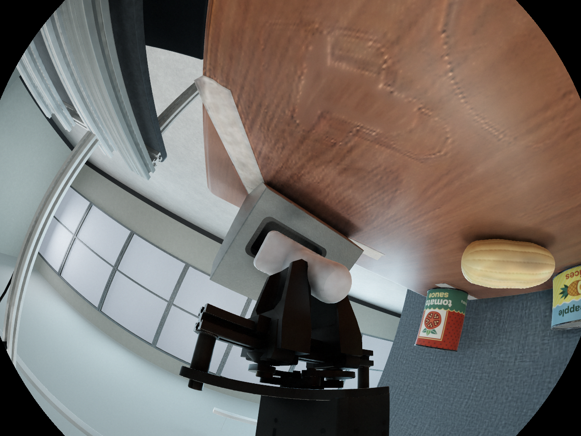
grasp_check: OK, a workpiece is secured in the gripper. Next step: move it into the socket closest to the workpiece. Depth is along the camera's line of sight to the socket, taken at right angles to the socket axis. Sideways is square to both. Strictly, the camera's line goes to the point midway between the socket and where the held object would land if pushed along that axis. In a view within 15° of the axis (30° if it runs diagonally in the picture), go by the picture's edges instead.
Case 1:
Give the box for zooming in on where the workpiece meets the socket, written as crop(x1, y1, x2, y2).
crop(170, 170, 360, 360)
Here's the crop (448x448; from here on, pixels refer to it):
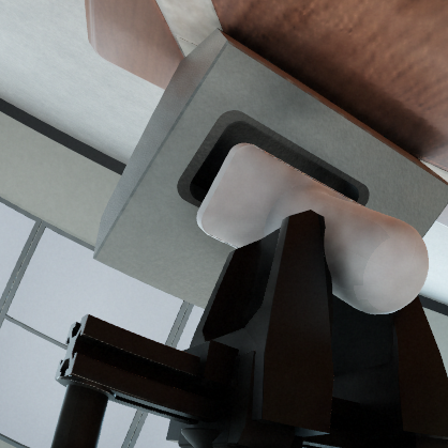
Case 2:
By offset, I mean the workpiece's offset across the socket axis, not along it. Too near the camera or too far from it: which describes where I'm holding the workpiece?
Too near the camera.
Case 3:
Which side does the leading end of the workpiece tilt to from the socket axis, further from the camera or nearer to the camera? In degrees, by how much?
further, 8°
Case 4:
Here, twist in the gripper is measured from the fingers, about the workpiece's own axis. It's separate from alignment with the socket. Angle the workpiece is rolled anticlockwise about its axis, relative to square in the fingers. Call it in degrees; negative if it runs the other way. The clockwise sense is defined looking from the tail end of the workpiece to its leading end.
0
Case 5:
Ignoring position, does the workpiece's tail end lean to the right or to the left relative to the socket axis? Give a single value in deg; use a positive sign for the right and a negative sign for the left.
16
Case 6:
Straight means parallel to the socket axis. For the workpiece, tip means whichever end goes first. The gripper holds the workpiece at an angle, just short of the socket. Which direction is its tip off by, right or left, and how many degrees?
Left, 16 degrees
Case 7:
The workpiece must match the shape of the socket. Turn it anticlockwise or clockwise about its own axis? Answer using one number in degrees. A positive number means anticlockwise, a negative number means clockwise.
0
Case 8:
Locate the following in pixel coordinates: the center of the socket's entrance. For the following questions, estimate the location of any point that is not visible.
x=277, y=193
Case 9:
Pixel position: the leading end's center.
x=286, y=218
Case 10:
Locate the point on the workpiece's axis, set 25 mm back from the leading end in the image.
x=330, y=240
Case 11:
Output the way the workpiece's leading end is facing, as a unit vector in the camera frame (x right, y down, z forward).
[-0.40, -0.03, 0.92]
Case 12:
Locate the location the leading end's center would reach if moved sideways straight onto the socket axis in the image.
x=292, y=221
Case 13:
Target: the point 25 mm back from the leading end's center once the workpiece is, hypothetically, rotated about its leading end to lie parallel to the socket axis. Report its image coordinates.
x=311, y=266
